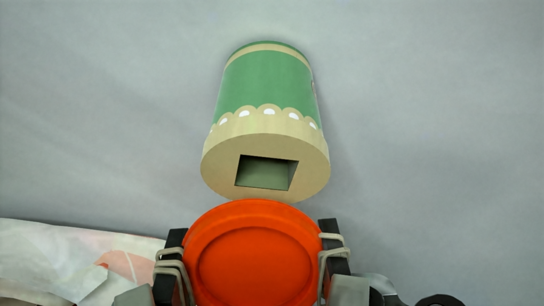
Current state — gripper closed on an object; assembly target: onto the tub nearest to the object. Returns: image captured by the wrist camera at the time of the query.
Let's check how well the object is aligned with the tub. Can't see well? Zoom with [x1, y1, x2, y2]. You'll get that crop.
[130, 16, 420, 306]
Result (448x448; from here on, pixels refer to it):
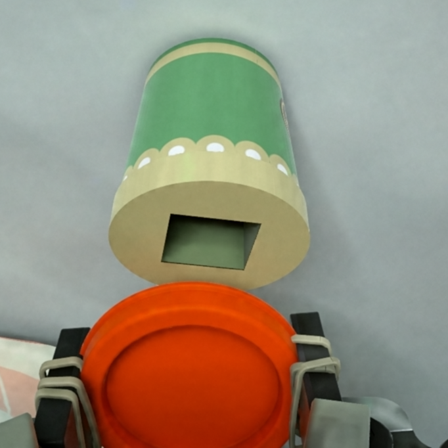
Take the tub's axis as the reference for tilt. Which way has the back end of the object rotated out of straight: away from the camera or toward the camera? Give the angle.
Toward the camera, 27°
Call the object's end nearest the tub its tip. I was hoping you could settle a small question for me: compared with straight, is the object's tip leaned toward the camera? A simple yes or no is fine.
No
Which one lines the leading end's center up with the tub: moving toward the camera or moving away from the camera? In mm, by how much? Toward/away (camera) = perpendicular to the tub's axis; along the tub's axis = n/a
14.4 mm toward
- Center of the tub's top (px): (209, 243)
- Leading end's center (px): (192, 378)
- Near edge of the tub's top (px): (211, 180)
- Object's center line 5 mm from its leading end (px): (192, 393)
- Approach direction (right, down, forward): [0.01, -0.81, 0.59]
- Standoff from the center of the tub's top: 27.0 mm
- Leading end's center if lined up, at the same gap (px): (206, 350)
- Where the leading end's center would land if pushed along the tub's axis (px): (196, 275)
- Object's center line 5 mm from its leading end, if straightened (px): (192, 399)
